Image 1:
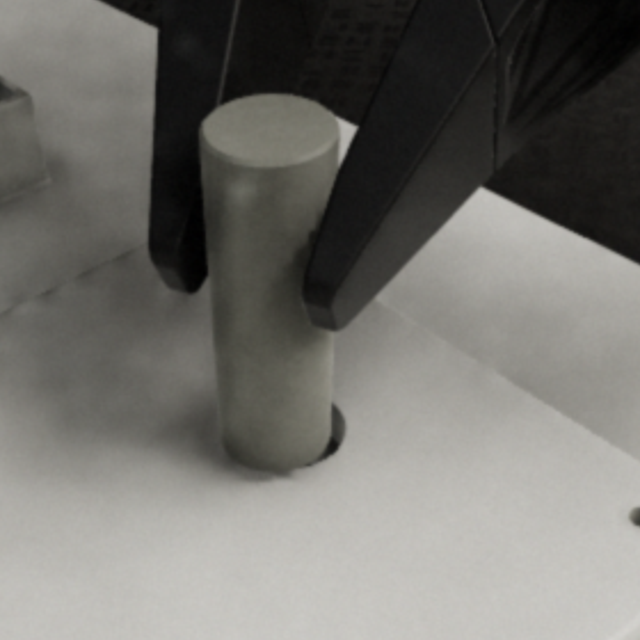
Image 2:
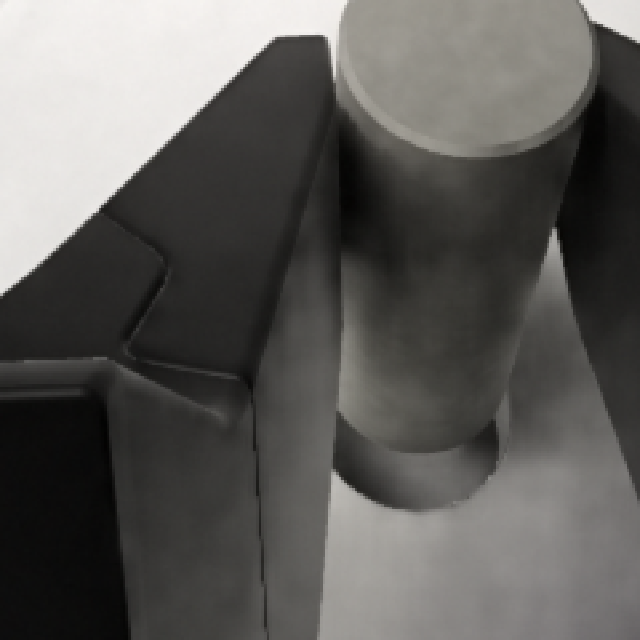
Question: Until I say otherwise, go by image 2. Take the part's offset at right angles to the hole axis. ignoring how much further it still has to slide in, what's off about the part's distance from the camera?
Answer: it's too far
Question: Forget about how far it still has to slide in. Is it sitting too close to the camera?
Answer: No
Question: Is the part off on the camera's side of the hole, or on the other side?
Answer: the other side
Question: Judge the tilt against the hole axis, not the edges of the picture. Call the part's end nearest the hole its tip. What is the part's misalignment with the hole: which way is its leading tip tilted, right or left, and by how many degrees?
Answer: Right, 2 degrees
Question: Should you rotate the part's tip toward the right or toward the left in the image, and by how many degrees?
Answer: Toward the left, 2°
